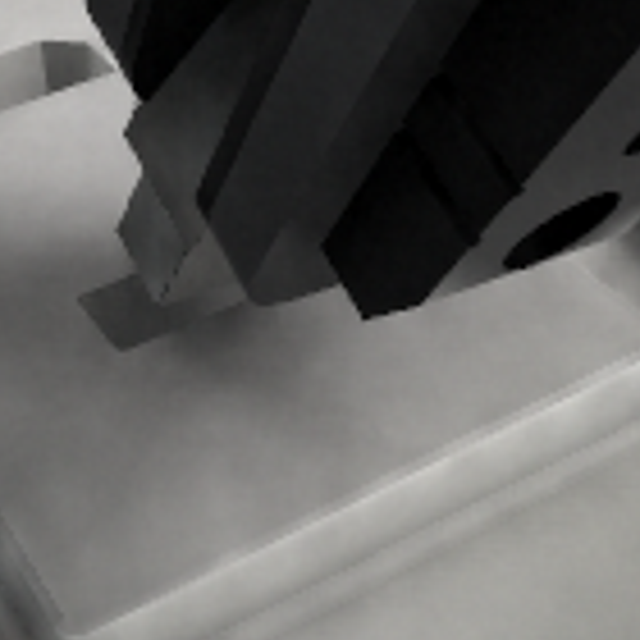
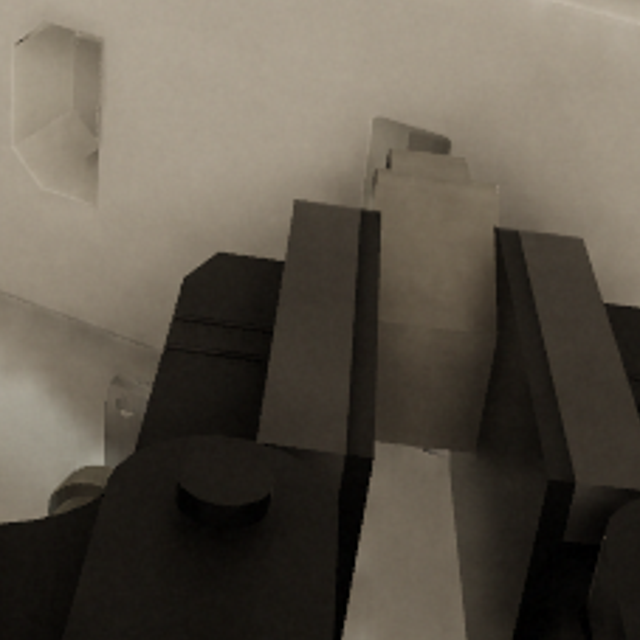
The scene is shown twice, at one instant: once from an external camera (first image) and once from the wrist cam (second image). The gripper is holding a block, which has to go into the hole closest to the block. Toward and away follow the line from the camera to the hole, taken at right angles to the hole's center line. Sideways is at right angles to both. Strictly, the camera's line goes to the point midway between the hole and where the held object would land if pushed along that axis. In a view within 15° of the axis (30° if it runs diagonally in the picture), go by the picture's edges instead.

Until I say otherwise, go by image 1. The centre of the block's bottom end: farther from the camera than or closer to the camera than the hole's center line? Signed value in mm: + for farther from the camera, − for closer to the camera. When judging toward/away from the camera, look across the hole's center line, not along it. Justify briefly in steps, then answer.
Image 1: leading end at (243, 237), hole at (206, 278)
Image 2: leading end at (411, 250), hole at (398, 221)
Let g be the gap along the axis, d the offset away from image 1's camera, and s the offset to the right in image 1
s ≈ 3.0 mm
In image 1 it looks 2.9 mm out along the axis: 0.77 g + 0.64 d - 0.01 s = 2.9
In image 2 it looks 2.6 mm across the axis (right is positive): -1.0 d = 2.6
Solving: g = 6.0 mm, d = -2.6 mm
Answer: -2.6
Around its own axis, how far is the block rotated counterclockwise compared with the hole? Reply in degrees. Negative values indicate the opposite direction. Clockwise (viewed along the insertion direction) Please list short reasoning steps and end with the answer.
Across its leading end, its midline runs from (222, 200) to (265, 274)
Matched to the hole, that would run from (222, 200) to (265, 274)
So it's rolled about 0°
Answer: 0
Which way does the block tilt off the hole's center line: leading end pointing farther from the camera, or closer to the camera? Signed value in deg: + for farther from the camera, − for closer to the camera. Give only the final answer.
+17
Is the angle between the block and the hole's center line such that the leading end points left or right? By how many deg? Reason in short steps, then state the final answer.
Leading end at (243, 237)
10 mm back along its center line: (293, 153)
If it were straight, that would be at (241, 120)
The difference has a component of 50.3 px right
At about 14.88 px/mm, that's 50.3 / 14.88 = 3.4 mm
Its tail end leans asin(3.4 / 10) = 20° that way, so its leading end points left
Answer: left, 20 degrees
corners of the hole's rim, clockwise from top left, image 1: (74, 296), (284, 211), (336, 259), (119, 351)
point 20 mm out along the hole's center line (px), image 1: (195, 50)
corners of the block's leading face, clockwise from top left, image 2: (388, 147), (467, 157), (433, 349), (358, 339)
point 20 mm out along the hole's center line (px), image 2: (299, 325)
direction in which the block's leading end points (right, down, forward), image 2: [-0.02, -0.33, 0.94]
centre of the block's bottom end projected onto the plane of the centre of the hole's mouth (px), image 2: (437, 221)
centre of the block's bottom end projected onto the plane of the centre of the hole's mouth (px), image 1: (244, 298)
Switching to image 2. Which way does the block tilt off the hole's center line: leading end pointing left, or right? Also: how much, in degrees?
left, 16 degrees
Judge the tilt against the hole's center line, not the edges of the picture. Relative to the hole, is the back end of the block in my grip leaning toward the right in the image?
Yes
